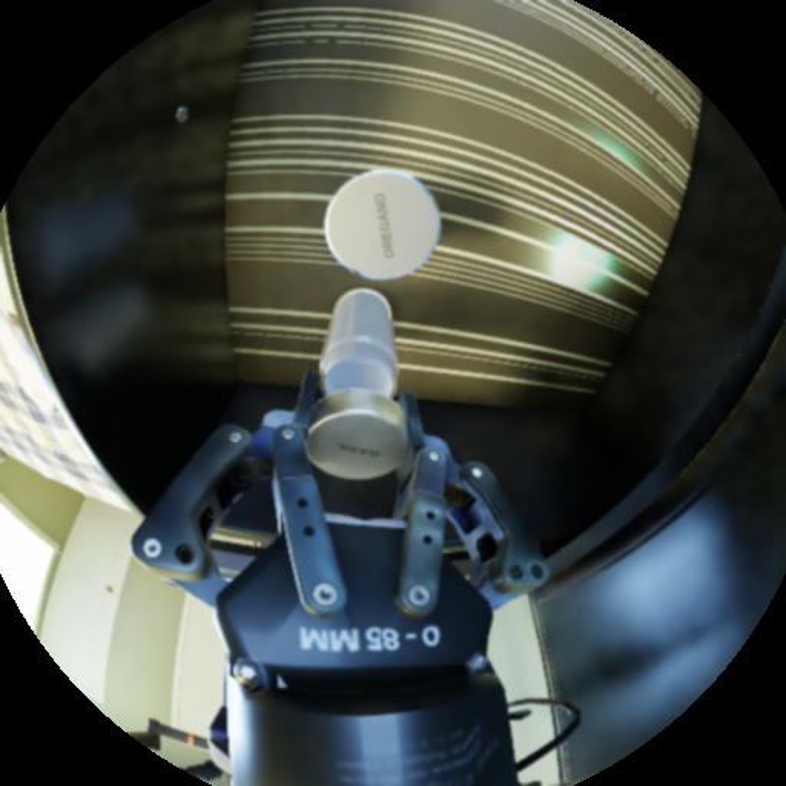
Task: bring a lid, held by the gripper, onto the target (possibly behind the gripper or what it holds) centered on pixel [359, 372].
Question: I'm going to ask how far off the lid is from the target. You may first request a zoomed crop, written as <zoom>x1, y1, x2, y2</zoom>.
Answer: <zoom>230, 280, 440, 490</zoom>
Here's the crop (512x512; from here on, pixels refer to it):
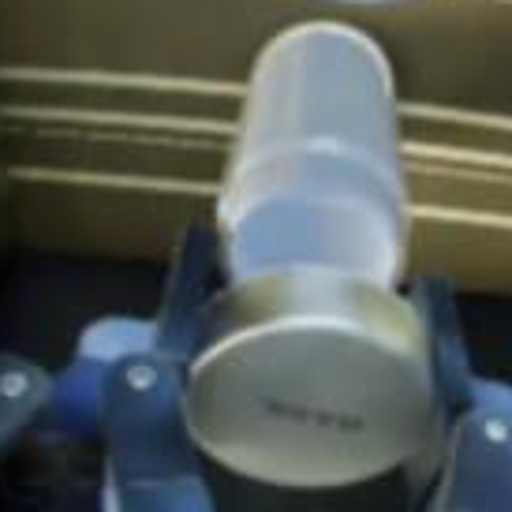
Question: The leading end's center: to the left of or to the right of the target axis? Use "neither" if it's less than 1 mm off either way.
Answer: neither
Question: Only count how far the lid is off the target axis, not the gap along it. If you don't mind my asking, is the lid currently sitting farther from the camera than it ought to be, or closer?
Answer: farther
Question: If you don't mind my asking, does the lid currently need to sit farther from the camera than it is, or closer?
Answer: closer
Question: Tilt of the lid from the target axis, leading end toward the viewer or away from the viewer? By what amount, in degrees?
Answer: Away, 1 degree
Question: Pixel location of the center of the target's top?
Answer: (313, 227)
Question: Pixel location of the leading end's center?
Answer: (309, 359)
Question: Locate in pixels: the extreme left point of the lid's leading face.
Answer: (189, 354)
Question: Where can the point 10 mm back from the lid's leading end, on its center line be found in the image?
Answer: (308, 400)
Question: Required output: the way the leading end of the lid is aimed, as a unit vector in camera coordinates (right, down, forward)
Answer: [-0.07, -0.63, 0.77]
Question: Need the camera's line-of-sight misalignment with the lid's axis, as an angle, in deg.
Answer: 46 degrees
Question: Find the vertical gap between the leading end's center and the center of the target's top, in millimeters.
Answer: 37.1 mm
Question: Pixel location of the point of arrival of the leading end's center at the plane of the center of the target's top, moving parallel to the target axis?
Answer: (314, 238)
